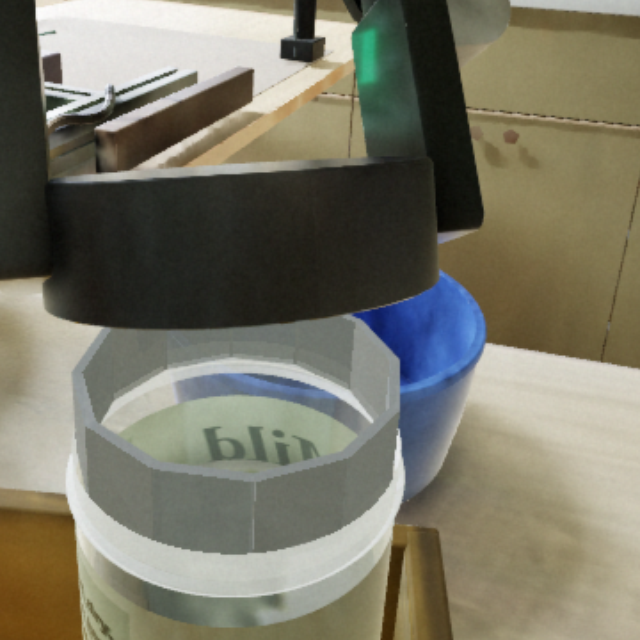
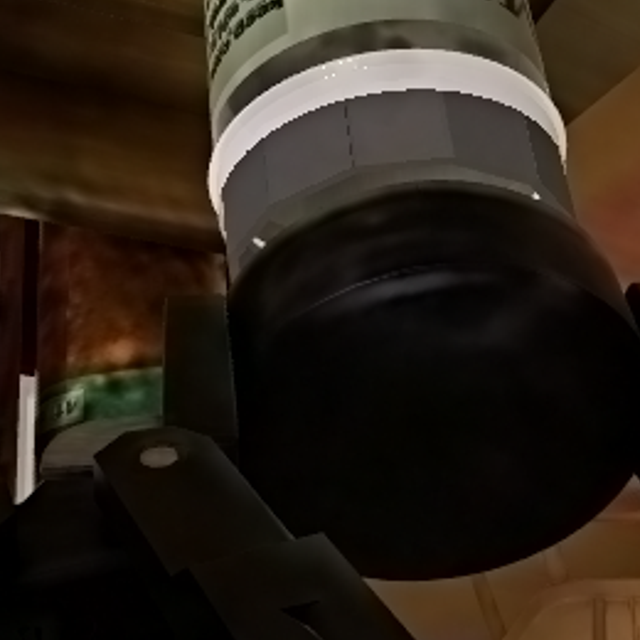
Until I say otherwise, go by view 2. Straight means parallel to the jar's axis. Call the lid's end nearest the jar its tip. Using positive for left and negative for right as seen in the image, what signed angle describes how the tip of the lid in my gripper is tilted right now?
3.0°

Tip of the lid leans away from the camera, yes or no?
Yes
